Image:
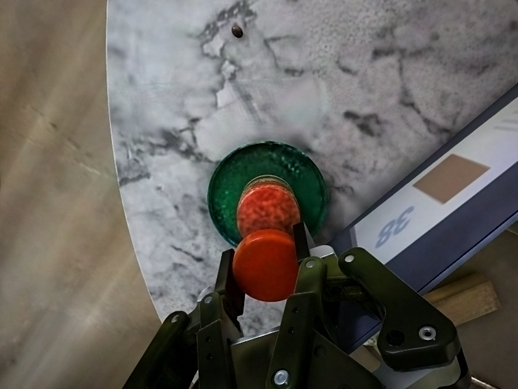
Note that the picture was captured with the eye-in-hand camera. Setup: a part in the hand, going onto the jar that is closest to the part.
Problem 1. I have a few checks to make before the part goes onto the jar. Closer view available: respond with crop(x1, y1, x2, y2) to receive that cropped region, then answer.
crop(180, 150, 380, 350)
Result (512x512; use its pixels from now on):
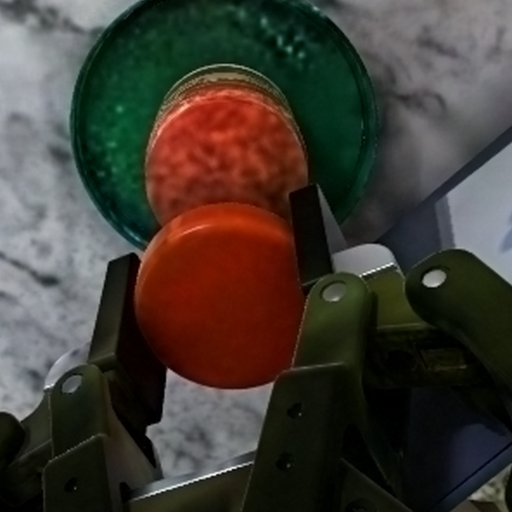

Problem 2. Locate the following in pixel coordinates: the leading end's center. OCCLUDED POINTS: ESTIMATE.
(229, 287)

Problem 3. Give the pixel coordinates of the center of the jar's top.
(227, 182)

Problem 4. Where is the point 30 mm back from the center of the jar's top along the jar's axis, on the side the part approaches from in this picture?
(223, 226)

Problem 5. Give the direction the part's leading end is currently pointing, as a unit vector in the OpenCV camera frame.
[0.07, -0.33, 0.94]

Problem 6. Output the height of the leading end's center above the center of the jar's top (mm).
13 mm

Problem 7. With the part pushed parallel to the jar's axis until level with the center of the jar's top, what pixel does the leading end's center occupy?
(230, 264)

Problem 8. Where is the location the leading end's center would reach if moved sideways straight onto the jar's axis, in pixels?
(225, 199)

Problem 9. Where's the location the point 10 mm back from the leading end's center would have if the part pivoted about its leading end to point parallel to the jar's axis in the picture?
(228, 306)

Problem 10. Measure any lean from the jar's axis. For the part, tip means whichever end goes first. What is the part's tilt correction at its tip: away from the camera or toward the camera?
The tip needs 7° away from the camera.

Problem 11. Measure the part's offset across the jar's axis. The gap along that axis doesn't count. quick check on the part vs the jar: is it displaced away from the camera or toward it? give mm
away from the camera, 21 mm

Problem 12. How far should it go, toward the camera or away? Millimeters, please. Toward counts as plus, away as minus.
+21 mm

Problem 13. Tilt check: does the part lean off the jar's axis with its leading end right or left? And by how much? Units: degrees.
Right, 1 degree

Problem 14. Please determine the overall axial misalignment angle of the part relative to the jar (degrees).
7 degrees
